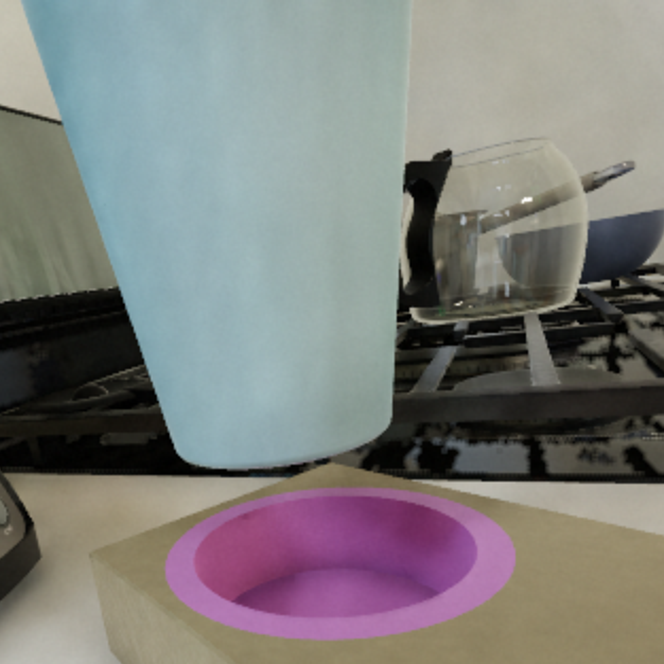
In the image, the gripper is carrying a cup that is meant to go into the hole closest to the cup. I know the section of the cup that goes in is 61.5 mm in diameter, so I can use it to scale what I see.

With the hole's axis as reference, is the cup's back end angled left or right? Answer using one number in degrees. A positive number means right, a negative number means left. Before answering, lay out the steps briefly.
Lower end at [280, 437]
50 mm back along its center line: [250, 239]
If it were straight, that would be at [256, 238]
The difference has a component of 5.8 px left
At about 4.21 px/mm, that's 5.8 / 4.21 = 1.4 mm
Its back end leans asin(1.4 / 50) = 2° that way, so its lower end points right
Final answer: -2

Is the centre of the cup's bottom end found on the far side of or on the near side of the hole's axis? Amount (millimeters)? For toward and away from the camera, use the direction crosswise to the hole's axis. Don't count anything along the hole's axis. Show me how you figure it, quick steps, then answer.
Lower end at [280, 437], hole at [326, 544]
Gap along the axis ≈ 25.3 mm
Pushed straight in, it lands at [290, 525]
Its miss has a component of 21.8 px to the far side
Scale that way ≈ 1.58 px/mm
Offset = 21.8 / 1.58 = 13.8 mm
Final answer: Far side, 13.8 mm

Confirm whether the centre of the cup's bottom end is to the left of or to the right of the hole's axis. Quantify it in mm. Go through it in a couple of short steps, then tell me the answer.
Lower end at [280, 437], hole at [326, 544]
Gap along the axis ≈ 25.3 mm
Pushed straight in, it lands at [290, 525]
Its miss has a component of 33.0 px left
Scale that way ≈ 3.89 px/mm
Offset = 33.0 / 3.89 = 8.5 mm
Final answer: Left, 8.5 mm
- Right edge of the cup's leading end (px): [389, 421]
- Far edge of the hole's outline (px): [317, 497]
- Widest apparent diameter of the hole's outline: 283 px
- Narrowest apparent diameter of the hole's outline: 121 px
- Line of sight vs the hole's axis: 65°
